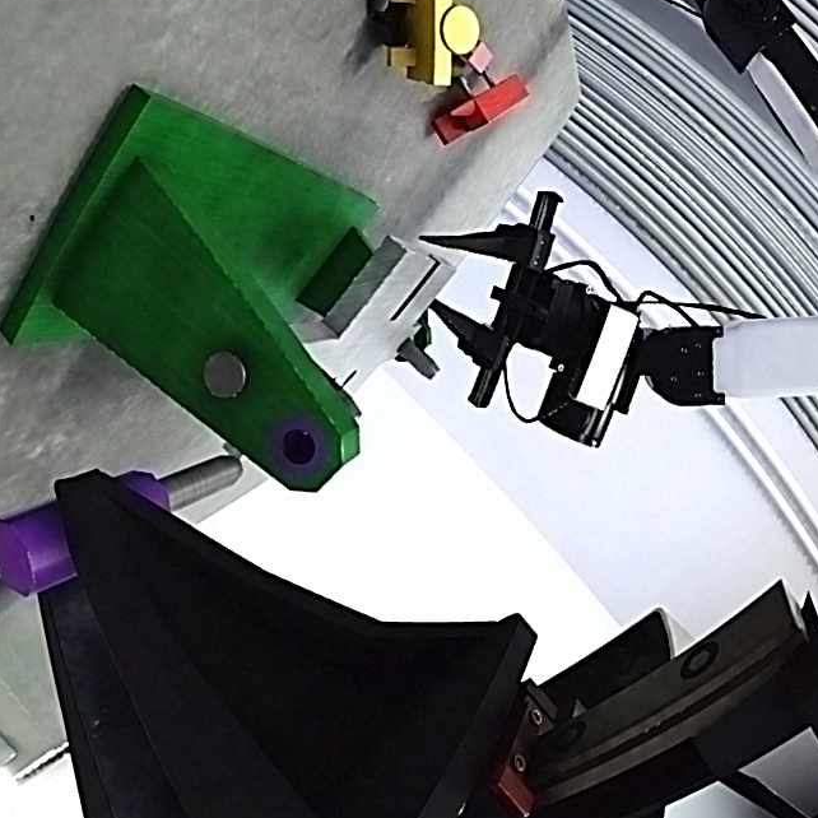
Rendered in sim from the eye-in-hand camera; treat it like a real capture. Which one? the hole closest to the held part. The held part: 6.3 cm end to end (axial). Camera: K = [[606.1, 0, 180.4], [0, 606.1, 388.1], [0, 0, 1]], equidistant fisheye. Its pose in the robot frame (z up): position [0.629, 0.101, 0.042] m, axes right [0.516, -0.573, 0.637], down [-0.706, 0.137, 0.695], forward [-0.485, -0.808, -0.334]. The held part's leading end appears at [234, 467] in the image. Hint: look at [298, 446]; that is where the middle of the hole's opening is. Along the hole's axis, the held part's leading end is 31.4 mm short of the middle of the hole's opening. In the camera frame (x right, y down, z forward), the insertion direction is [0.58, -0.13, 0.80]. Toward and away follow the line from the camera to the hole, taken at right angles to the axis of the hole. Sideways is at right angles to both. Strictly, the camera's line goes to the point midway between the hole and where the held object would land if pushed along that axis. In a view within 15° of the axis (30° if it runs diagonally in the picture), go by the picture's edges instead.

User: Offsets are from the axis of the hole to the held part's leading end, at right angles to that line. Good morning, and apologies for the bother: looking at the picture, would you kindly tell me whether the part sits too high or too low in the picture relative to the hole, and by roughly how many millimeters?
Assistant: Too high, by 2.7 mm

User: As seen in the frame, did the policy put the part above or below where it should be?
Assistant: Above

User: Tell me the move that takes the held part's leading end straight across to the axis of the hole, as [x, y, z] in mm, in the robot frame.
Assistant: [0.7, 0.0, 3.1]

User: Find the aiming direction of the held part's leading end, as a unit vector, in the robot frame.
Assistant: [0.13, -0.99, 0.08]

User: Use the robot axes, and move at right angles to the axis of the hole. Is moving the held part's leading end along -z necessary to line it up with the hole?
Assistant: no

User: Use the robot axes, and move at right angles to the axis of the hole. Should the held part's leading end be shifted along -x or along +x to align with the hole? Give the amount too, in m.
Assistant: 0.0007 m +x

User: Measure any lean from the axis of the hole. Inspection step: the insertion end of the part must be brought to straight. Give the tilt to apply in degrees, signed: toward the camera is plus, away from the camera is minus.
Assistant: -8°

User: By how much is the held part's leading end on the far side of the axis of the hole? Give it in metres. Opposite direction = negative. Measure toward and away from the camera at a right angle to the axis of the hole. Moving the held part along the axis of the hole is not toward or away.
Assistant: 0.0017

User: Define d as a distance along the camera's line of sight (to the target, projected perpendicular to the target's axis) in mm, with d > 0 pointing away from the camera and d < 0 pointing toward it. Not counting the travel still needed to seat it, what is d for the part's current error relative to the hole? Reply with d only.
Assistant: 1.7

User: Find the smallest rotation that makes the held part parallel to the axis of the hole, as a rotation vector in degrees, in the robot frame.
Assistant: [4, 0, -7]

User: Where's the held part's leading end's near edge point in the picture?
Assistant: [243, 462]

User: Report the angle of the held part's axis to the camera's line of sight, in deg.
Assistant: 42

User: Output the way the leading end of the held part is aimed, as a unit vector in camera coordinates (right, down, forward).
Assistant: [0.68, -0.17, 0.71]

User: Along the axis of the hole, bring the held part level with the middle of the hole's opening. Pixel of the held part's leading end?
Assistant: [289, 440]
